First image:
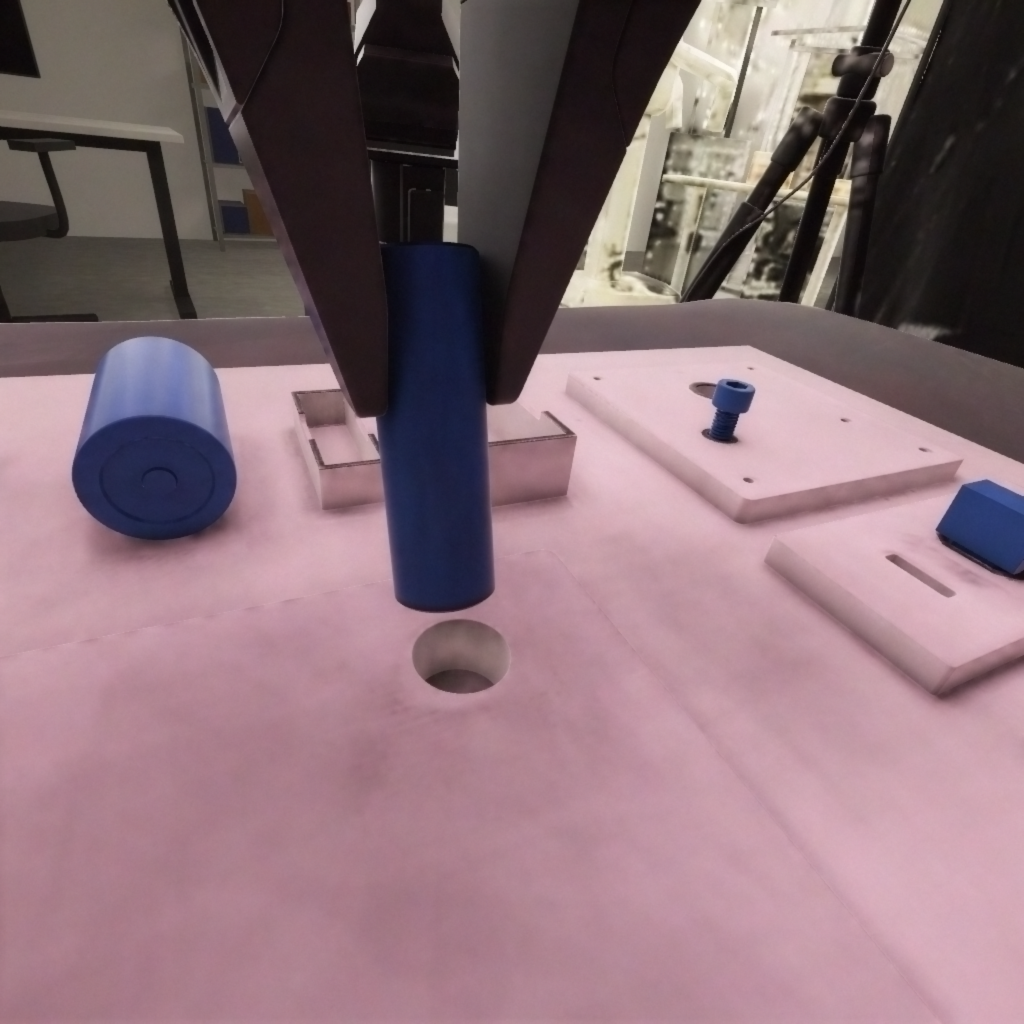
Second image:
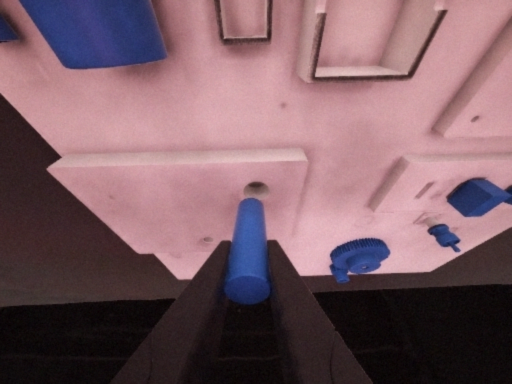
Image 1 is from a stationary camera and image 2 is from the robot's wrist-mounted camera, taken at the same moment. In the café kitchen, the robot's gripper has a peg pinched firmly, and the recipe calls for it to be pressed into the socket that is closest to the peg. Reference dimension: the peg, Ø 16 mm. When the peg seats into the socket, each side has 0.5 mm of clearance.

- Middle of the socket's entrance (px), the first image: x=462, y=653
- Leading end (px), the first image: x=445, y=591
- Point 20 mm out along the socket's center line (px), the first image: x=469, y=563
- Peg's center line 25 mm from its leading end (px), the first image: x=433, y=436
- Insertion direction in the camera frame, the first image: [-0.10, 0.84, 0.54]
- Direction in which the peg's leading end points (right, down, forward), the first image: [0.04, 0.95, 0.29]
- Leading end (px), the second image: x=250, y=209
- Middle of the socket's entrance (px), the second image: x=256, y=191
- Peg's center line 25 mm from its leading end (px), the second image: x=249, y=238
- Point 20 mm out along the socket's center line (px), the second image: x=257, y=215
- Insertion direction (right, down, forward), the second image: [-0.02, -0.69, 0.72]
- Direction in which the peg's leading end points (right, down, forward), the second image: [-0.01, -0.45, 0.89]
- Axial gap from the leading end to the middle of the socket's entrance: 1.51 cm
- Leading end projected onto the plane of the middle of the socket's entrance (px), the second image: x=250, y=191
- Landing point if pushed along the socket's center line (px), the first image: x=442, y=657
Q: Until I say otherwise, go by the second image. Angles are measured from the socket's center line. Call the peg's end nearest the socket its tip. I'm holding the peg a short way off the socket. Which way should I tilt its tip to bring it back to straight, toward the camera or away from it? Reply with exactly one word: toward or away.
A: toward
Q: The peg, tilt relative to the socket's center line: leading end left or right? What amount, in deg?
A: 1 degree right
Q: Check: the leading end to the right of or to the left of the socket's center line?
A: Left
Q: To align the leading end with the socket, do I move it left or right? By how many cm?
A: 0.36 cm right
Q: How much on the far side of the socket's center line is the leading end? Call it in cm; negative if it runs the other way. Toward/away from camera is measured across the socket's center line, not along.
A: -0.02
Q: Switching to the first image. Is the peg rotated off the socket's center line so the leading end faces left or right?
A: Right
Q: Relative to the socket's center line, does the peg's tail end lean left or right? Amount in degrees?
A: 7 degrees left
